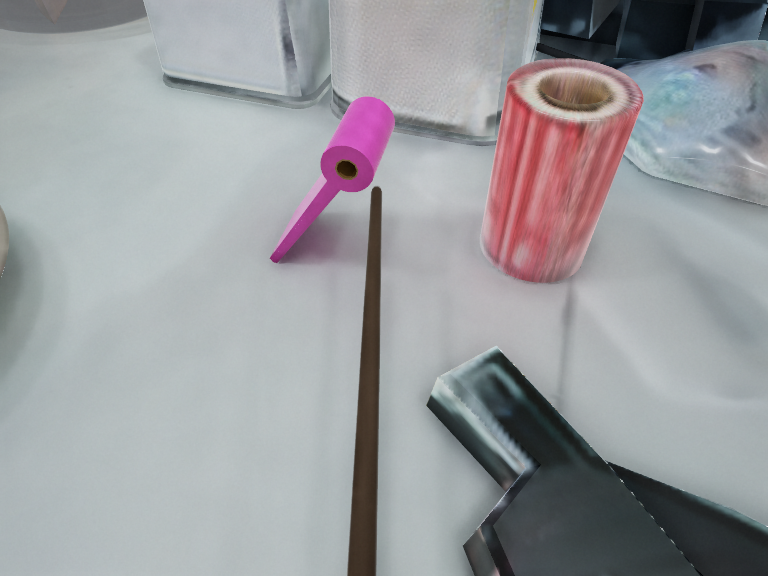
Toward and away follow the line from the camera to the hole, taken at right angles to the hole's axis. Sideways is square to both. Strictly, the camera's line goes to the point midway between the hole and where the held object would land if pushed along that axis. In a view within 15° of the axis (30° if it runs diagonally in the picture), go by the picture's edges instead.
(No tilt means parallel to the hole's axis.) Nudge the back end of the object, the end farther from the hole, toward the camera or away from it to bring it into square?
Toward the camera
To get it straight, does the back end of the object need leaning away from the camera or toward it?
Toward the camera
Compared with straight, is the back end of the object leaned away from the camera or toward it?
Away from the camera
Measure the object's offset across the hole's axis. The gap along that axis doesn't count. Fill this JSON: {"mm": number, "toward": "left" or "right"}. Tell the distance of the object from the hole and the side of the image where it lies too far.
{"mm": 13.2, "toward": "right"}
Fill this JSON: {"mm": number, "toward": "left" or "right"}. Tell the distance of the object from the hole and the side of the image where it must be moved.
{"mm": 13.2, "toward": "left"}
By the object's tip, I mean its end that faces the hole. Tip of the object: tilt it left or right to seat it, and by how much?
Right by 13°
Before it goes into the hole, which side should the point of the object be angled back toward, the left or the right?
It should be angled back toward the right.
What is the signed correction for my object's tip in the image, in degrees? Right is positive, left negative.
13°
